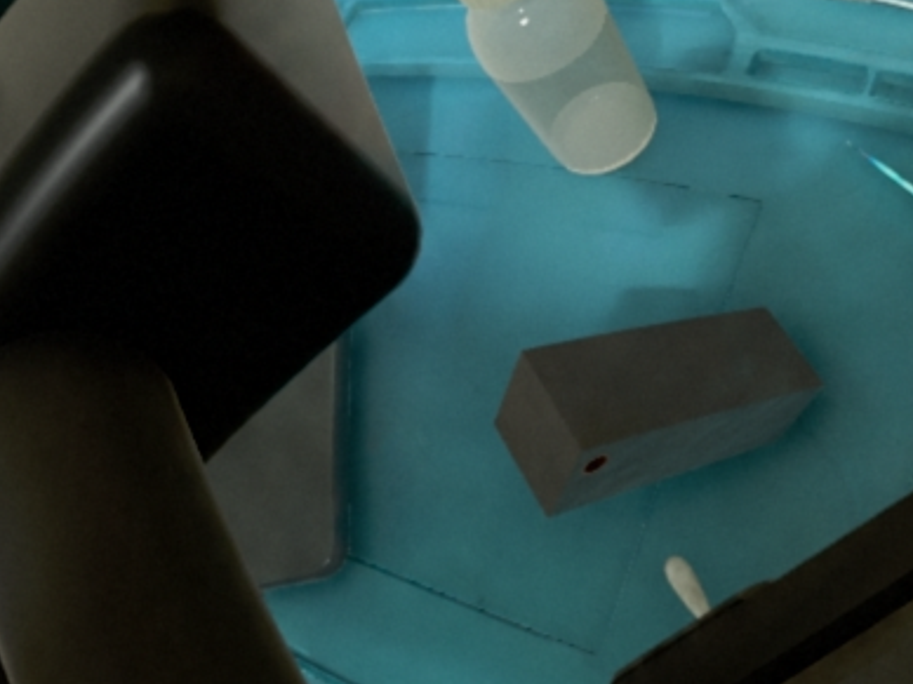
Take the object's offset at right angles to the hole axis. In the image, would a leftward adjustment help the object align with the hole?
Yes
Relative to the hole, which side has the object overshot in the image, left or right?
Right
